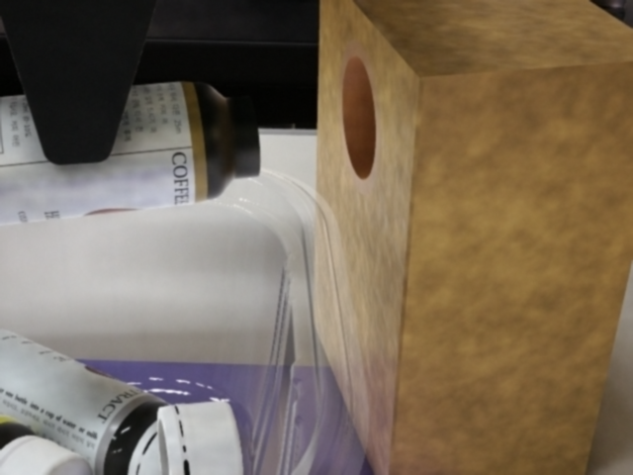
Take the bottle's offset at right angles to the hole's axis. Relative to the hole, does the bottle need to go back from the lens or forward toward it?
Back from the lens, 14.0 mm.
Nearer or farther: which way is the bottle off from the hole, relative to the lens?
Nearer
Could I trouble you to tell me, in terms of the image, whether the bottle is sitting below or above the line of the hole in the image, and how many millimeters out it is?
Below, 2.0 mm
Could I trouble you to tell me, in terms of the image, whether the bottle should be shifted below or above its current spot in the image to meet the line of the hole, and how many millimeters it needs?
Above, 2.0 mm
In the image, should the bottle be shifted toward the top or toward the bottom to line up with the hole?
Toward the top
